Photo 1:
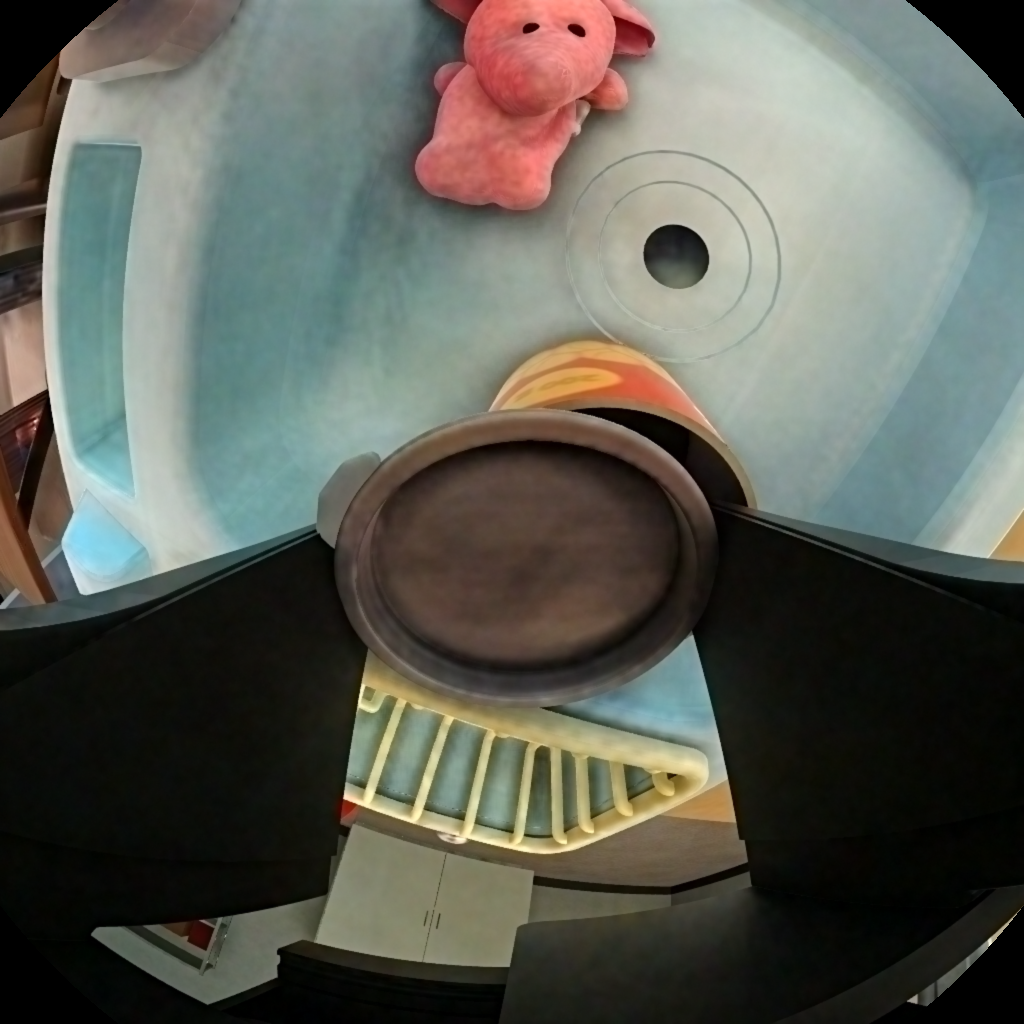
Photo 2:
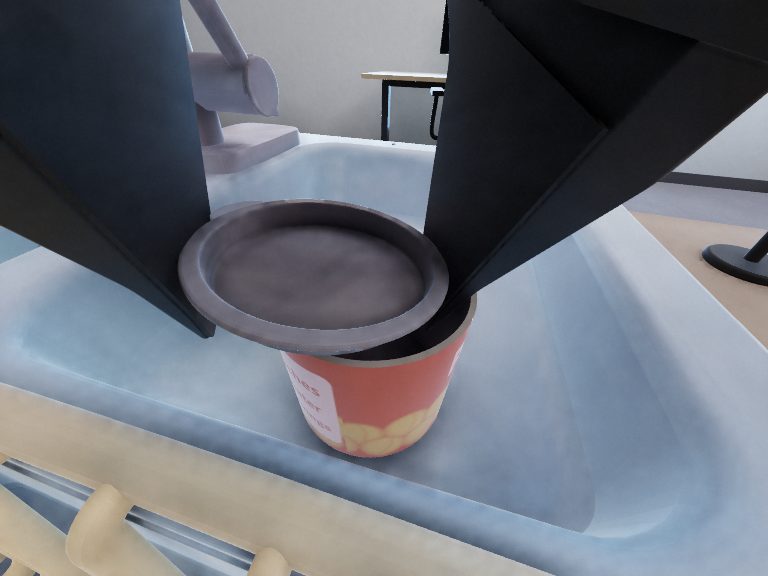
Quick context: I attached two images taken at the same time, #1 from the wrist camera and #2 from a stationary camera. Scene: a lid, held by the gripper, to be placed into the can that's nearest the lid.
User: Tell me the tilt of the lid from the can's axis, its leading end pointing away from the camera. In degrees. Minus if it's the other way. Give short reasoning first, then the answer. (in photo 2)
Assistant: Leading end at (326, 273)
10 mm back along its center line: (328, 242)
If it were straight, that would be at (322, 242)
The difference has a component of 0.3 px away from the camera
At about 1.97 px/mm, that's 0.3 / 1.97 = 0.2 mm
Its back end leans asin(0.2 / 10) = 1° that way, so its leading end points toward the camera
Final answer: -1

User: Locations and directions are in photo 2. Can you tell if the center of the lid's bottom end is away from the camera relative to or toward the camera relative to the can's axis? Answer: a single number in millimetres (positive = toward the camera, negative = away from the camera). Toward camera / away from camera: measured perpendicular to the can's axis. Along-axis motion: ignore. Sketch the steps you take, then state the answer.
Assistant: Photo 2: leading end at (326, 273), can at (372, 280)
Photo 1: leading end at (527, 571), can at (598, 557)
Let g be the gap along the axis, d the offset away from photo 2's camera, and s the offset to the right in photo 2
s ≈ -13.1 mm
In photo 2 it looks 2.2 mm out along the axis: 0.78 g + 0.62 d + 0.06 s = 2.2
In photo 1 it looks 1.9 mm out along the axis: 0.63 g - 0.77 d + 0.11 s = 1.9
Solving: g = 4.4 mm, d = -0.7 mm
Final answer: 0.7

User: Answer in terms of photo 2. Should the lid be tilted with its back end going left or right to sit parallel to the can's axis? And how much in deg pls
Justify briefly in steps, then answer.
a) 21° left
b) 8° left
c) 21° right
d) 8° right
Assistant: Leading end at (326, 273)
10 mm back along its center line: (328, 242)
If it were straight, that would be at (322, 242)
The difference has a component of 5.6 px right
At about 3.87 px/mm, that's 5.6 / 3.87 = 1.4 mm
Its back end leans asin(1.4 / 10) = 8° that way, so its leading end points left
Final answer: b

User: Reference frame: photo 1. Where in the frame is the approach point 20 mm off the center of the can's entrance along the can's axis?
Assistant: (601, 638)

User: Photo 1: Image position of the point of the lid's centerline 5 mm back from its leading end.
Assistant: (528, 589)

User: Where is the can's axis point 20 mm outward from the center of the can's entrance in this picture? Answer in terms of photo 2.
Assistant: (372, 220)

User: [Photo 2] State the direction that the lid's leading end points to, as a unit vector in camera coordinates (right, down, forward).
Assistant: [-0.17, 0.77, 0.61]

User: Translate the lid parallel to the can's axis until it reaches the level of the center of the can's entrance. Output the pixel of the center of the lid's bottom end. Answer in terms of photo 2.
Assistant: (328, 285)

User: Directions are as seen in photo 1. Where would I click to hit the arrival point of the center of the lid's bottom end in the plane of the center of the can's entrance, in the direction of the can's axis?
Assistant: (529, 556)
